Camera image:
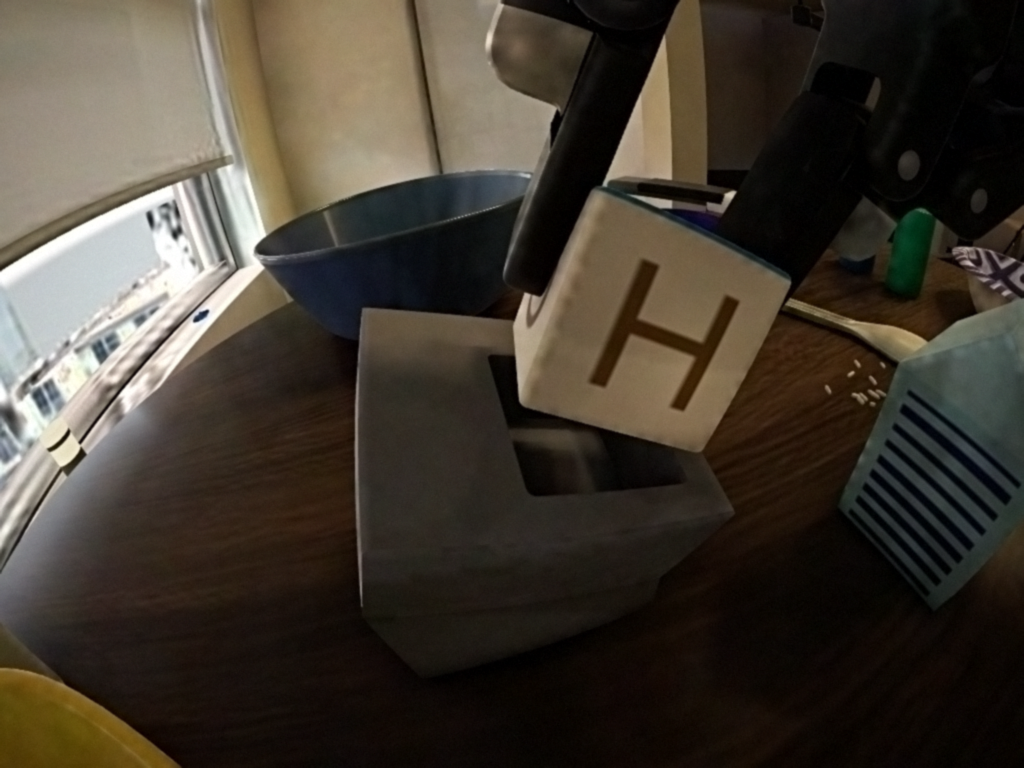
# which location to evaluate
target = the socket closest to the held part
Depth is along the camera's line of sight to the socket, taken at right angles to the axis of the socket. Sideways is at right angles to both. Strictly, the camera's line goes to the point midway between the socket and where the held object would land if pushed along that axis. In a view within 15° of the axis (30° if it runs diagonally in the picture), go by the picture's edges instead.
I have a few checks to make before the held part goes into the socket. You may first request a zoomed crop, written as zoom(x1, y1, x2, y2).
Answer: zoom(340, 120, 850, 630)
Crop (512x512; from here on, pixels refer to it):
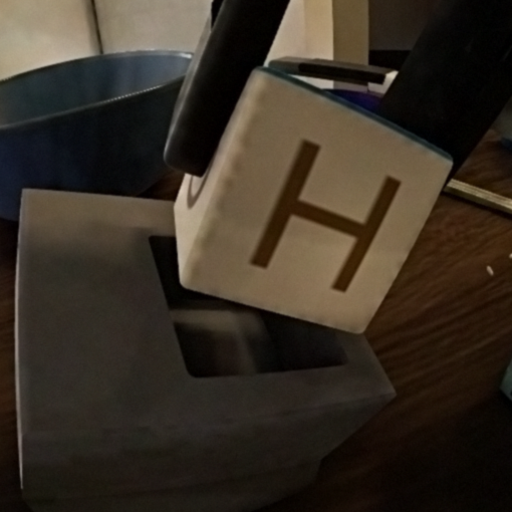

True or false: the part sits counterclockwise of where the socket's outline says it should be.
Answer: False.

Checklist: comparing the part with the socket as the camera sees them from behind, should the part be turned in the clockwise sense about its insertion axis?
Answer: No

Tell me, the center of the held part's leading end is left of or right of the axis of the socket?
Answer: left

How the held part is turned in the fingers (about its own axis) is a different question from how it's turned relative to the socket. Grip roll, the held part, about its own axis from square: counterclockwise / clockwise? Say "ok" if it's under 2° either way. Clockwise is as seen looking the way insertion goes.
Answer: ok

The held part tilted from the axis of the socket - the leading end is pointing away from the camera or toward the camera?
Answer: toward

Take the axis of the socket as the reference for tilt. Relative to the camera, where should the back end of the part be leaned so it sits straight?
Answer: Toward the camera

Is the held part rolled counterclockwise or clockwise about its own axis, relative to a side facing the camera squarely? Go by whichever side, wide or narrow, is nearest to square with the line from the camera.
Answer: counterclockwise

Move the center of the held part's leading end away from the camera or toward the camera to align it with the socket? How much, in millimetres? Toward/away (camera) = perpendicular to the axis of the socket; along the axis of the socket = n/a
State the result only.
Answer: away, 1.1 mm

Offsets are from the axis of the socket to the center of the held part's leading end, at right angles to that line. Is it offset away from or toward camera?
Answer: Toward
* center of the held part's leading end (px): [258, 266]
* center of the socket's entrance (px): [248, 298]
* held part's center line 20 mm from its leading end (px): [306, 159]
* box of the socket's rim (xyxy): [147, 234, 351, 378]
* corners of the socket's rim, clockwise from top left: [147, 234], [285, 245], [351, 364], [189, 378]
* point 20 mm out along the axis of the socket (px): [296, 212]
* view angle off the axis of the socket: 51°
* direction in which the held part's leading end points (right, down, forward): [-0.31, 0.85, 0.43]
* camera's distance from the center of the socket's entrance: 8.2 cm
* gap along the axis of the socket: 8.1 mm
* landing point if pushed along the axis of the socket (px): [241, 298]
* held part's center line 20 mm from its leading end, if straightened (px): [310, 169]
